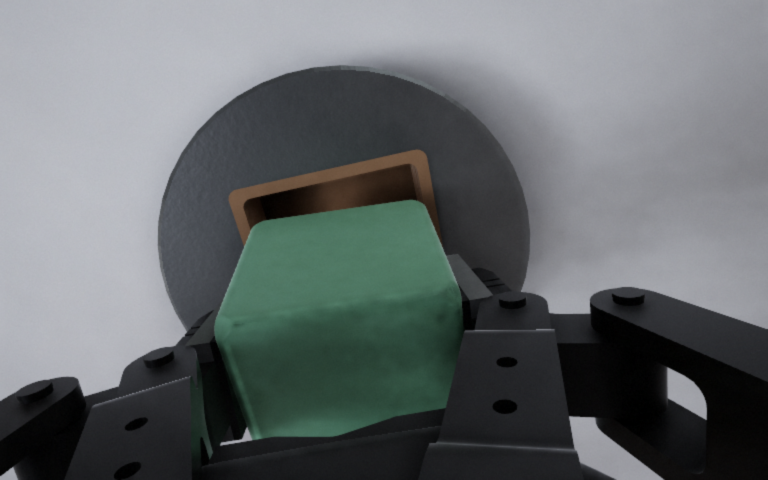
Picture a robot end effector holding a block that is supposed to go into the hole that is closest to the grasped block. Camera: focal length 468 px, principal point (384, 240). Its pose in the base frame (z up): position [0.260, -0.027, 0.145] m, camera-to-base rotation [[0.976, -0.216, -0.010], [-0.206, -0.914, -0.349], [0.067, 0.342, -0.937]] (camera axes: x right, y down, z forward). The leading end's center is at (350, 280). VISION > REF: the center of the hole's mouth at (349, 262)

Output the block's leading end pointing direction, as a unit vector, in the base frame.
[0.01, 0.12, -0.99]
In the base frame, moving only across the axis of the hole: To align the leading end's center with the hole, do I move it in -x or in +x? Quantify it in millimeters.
0 mm
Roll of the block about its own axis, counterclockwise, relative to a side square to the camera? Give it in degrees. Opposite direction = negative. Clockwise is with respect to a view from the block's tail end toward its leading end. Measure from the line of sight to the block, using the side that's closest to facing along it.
7
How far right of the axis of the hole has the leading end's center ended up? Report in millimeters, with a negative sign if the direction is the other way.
0
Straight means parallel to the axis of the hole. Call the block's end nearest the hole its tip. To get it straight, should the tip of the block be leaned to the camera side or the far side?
Lean it 7° to the far side.
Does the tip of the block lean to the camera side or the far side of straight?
It leans to the camera side, by 7°.
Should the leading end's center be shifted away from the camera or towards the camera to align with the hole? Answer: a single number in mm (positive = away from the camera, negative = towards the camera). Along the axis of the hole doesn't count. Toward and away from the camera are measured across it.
-3
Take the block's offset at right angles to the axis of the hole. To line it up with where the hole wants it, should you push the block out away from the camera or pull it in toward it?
Pull in
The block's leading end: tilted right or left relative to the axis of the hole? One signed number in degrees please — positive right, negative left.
-1
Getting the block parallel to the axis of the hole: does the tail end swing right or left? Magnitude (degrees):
1° left
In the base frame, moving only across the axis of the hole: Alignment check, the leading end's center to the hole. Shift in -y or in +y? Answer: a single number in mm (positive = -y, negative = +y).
-3
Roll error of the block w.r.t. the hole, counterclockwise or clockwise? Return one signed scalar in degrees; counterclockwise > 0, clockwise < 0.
-5
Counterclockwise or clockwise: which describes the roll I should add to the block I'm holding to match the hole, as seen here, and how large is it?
Counterclockwise, 5°.
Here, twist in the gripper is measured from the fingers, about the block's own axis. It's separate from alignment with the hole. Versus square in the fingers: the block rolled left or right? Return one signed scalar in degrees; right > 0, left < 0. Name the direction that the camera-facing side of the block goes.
0
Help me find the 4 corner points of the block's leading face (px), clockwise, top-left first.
(252, 220), (422, 195), (434, 332), (289, 353)
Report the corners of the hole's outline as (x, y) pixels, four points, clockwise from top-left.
(240, 200), (415, 161), (444, 316), (290, 350)
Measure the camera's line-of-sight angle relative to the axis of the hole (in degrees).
23
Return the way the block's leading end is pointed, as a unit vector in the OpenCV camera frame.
[-0.08, -0.45, 0.89]
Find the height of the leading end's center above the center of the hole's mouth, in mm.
6
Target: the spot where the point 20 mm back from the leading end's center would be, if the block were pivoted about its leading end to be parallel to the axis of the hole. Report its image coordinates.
(350, 313)
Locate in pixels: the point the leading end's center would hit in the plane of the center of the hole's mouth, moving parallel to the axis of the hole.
(350, 272)
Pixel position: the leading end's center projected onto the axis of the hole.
(349, 270)
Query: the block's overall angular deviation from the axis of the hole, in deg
7
